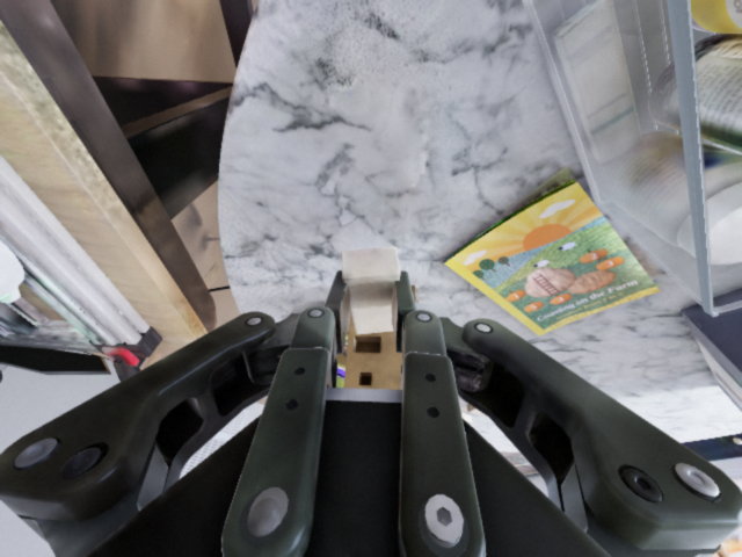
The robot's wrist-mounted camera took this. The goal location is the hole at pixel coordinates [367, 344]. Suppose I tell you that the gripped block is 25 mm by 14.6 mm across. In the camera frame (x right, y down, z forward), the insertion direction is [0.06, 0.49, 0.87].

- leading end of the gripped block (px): [374, 322]
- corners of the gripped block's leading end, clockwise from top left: [355, 314], [391, 311], [393, 331], [356, 335]
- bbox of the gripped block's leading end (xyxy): [355, 311, 393, 335]
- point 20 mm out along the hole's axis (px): [365, 338]
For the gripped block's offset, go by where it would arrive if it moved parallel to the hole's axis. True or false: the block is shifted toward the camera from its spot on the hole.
True
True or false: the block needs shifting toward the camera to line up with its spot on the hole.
False
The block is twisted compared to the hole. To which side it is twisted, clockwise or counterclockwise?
Counterclockwise
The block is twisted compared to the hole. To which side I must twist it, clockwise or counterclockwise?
Clockwise
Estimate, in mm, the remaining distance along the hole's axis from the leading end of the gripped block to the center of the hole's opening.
Unclear at this size: roughly 62 to 90 mm. A closer look would settle it.
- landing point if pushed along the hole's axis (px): [378, 352]
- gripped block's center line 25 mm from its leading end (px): [373, 308]
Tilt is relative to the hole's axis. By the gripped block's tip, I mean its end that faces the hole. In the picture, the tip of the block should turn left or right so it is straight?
right
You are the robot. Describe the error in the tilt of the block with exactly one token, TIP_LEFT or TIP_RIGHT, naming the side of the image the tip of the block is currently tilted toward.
TIP_LEFT
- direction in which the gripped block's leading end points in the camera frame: [0.03, 0.49, 0.87]
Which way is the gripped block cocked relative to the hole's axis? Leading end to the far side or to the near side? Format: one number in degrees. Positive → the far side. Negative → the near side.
0
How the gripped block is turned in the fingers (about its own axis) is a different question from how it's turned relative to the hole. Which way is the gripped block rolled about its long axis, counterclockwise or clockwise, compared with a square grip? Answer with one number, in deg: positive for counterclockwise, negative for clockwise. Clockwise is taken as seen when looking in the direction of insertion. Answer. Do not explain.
7
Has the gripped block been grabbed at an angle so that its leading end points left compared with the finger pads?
no
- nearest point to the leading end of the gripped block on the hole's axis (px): [358, 312]
